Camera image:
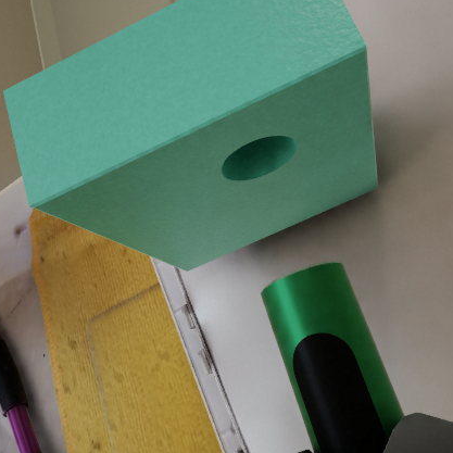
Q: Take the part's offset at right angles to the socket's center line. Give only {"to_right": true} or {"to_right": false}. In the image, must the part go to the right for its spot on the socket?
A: {"to_right": true}

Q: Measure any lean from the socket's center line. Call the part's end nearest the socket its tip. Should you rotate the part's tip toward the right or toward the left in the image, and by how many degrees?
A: Toward the left, 2°

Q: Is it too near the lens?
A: Yes

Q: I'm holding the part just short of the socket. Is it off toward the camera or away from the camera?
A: It's off toward the camera.
